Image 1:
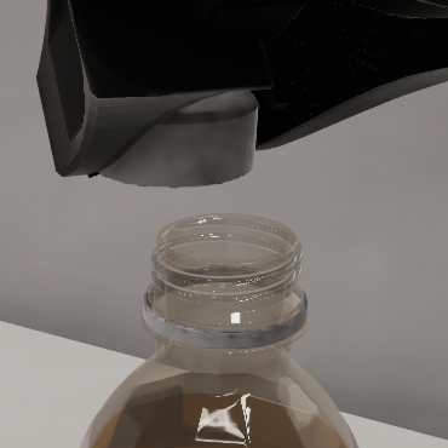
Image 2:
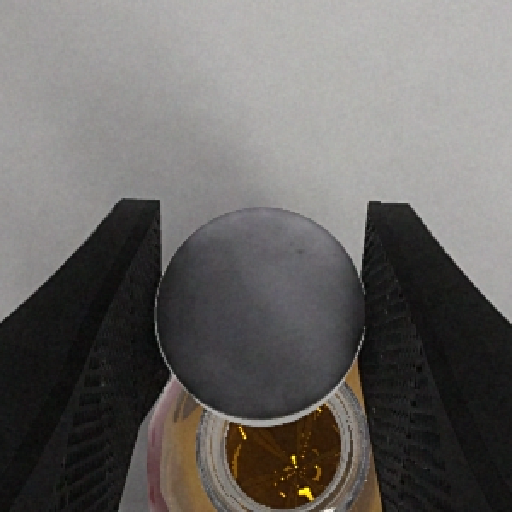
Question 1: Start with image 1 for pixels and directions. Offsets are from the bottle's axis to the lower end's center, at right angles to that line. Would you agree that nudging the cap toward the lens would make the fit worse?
No
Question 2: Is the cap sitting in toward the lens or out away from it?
out
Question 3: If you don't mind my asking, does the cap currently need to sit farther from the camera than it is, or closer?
closer
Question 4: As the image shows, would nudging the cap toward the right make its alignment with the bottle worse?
No
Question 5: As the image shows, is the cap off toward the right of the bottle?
No
